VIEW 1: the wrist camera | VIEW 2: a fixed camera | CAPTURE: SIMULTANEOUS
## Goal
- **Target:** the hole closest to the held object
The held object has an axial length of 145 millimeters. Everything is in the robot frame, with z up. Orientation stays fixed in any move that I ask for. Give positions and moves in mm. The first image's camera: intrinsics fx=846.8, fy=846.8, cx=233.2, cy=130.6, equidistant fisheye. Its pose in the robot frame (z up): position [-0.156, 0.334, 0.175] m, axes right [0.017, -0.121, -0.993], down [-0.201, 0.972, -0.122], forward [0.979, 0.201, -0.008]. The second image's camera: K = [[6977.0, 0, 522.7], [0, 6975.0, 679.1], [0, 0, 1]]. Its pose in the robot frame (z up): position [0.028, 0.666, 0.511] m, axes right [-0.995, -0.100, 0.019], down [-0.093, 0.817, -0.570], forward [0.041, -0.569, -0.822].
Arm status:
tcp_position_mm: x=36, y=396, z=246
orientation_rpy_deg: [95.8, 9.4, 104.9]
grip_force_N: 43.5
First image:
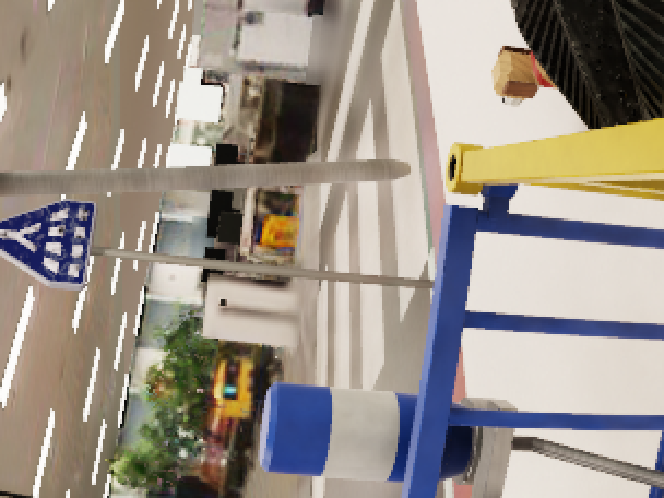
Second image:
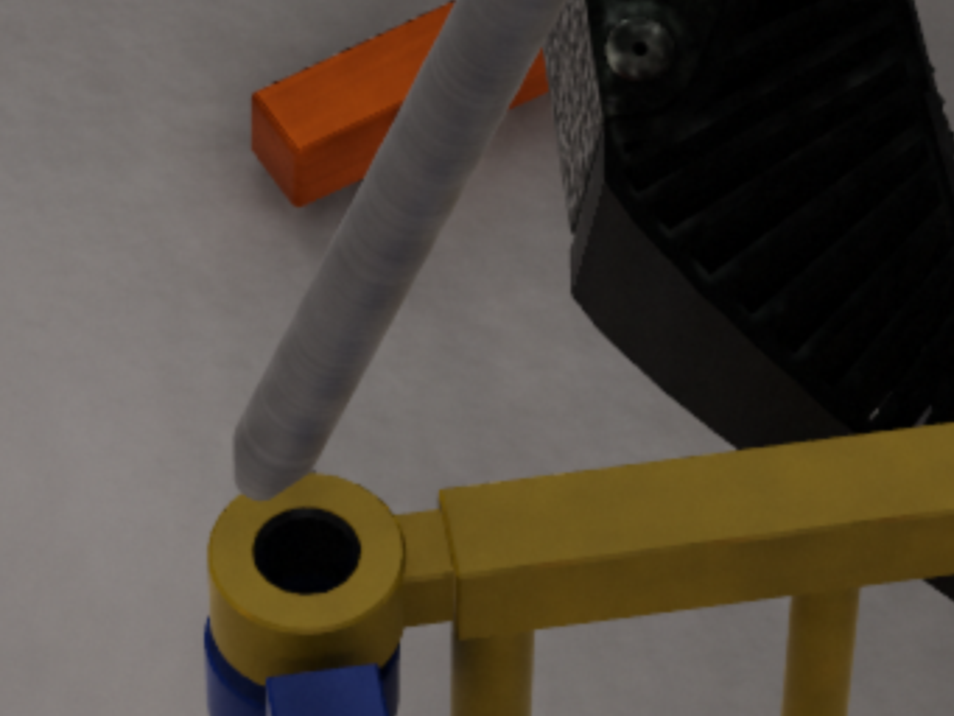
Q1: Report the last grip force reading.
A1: 43.5 N
